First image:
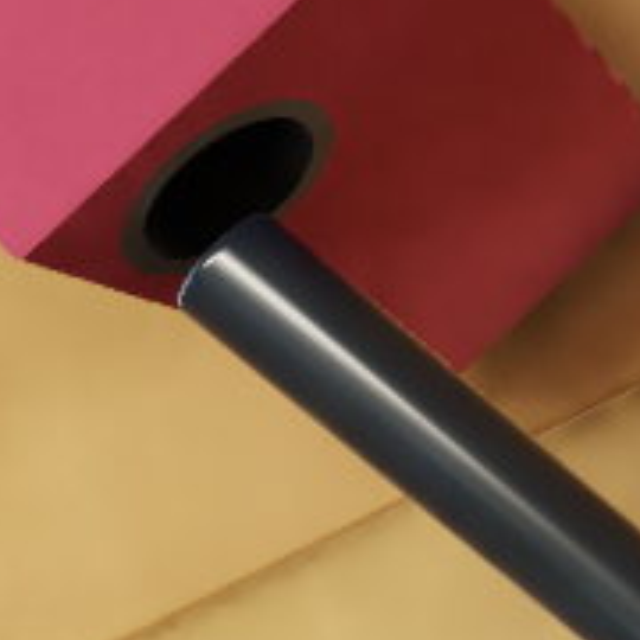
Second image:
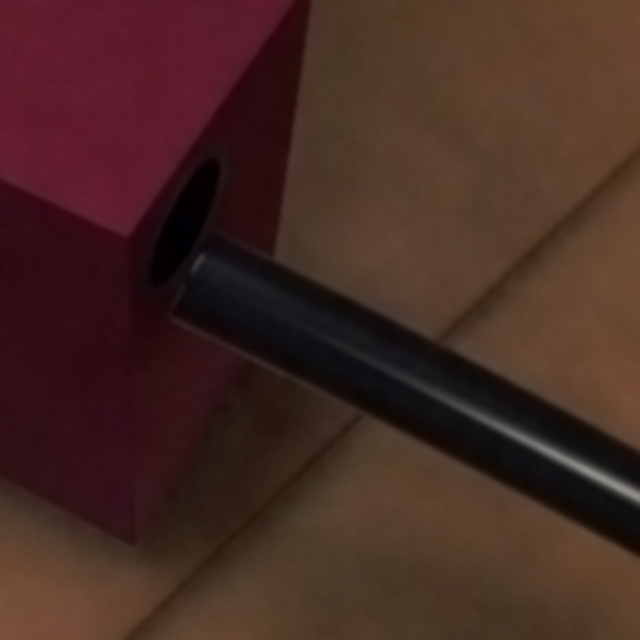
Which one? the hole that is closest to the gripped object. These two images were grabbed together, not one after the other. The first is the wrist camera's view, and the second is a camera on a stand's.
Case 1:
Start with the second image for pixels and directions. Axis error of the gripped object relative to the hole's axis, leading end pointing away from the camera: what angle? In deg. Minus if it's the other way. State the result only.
-11
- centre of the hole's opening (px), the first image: [231, 189]
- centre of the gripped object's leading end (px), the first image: [223, 260]
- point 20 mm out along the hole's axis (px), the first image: [420, 392]
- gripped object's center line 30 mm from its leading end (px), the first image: [544, 528]
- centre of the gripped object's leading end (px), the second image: [188, 272]
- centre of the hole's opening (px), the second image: [185, 222]
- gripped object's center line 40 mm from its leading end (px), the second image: [540, 451]
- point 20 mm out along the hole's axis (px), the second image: [364, 309]
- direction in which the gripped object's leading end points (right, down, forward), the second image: [-0.90, -0.43, -0.05]
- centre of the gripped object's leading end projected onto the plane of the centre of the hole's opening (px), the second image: [164, 261]
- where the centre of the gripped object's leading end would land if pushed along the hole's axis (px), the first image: [197, 232]
